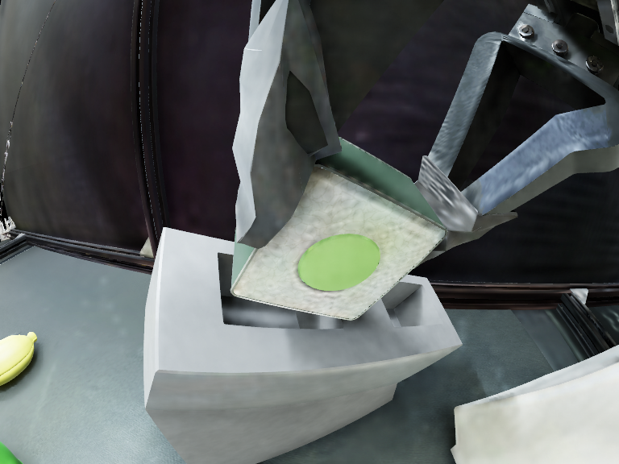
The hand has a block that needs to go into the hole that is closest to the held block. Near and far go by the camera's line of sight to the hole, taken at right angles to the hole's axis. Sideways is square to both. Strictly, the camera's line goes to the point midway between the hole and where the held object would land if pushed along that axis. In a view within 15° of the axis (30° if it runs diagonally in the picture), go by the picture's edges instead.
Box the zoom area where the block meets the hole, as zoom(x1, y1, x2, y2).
zoom(150, 150, 410, 410)
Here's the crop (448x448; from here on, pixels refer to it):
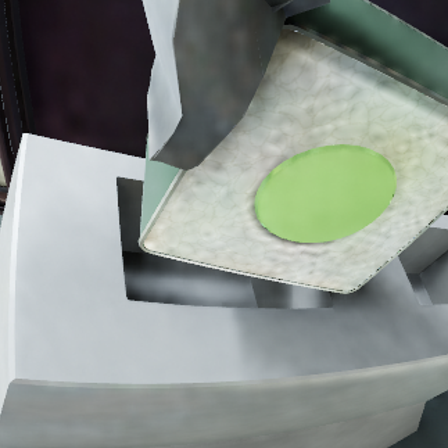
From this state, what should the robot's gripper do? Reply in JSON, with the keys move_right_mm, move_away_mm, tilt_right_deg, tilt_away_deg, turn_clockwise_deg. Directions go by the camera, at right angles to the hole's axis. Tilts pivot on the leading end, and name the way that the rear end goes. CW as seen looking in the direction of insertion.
{"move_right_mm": 0.3, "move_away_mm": 0.8, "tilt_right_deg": 1, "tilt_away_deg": 0, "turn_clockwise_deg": -9}
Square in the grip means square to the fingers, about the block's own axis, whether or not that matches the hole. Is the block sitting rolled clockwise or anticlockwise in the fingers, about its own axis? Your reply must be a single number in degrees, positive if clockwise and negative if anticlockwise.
9
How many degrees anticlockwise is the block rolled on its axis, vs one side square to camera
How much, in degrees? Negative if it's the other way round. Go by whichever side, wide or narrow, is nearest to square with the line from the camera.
34
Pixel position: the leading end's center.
(247, 221)
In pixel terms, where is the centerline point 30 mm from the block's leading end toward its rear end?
(356, 85)
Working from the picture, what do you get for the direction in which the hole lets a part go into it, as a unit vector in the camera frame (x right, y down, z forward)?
[-0.52, 0.67, 0.53]
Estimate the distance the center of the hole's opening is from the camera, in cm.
8.6 cm
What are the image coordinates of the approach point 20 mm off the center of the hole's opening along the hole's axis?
(289, 174)
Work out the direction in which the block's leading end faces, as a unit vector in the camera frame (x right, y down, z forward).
[-0.51, 0.68, 0.53]
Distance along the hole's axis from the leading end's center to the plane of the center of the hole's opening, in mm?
8.0 mm
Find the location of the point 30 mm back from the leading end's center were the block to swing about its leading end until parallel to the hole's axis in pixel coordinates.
(359, 87)
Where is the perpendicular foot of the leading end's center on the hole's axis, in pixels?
(250, 220)
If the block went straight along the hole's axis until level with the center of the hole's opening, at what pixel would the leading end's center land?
(225, 248)
